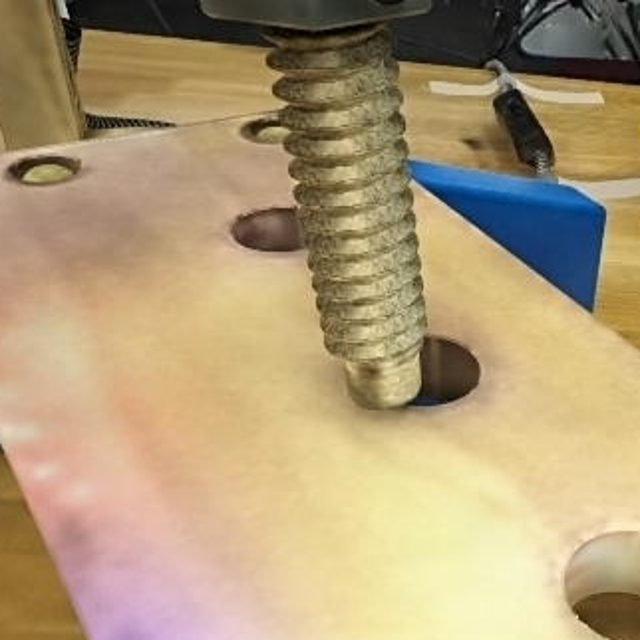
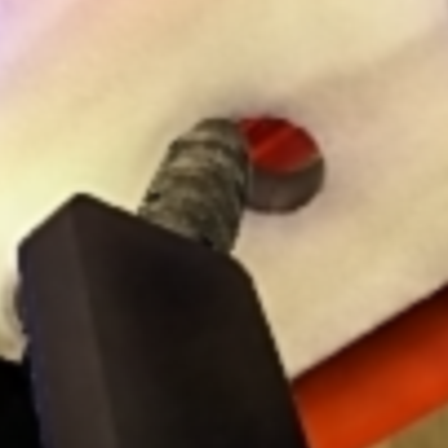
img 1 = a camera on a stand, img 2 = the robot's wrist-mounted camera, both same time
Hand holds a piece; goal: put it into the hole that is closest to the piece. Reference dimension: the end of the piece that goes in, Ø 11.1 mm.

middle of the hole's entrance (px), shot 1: (422,368)
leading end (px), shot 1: (385,391)
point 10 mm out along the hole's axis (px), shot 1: (421,299)
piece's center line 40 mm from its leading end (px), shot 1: (326,20)
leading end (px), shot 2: (218,145)
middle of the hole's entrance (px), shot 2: (269,167)
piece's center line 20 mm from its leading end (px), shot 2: (187,222)
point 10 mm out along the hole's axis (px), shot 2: (256,210)
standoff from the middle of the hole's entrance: 0.9 mm
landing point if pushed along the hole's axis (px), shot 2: (220,141)
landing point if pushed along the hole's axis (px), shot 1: (385,397)
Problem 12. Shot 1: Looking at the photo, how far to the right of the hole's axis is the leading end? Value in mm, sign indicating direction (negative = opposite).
-4.5
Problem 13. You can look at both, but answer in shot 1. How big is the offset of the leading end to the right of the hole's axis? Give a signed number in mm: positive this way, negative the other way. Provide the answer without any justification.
-4.5
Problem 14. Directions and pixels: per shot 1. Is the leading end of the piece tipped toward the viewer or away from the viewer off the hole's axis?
toward
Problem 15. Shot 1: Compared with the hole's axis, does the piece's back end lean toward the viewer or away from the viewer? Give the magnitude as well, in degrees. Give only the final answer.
away, 2°
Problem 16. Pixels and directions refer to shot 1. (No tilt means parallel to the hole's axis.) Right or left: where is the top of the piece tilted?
left
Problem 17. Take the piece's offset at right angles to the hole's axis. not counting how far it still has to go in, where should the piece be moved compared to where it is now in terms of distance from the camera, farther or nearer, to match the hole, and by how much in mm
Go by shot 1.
farther, 5.4 mm
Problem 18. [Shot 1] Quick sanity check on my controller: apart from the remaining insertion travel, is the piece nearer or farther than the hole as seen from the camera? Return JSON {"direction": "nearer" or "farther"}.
{"direction": "nearer"}
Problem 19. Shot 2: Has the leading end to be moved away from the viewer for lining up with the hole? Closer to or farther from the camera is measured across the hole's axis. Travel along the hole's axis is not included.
yes
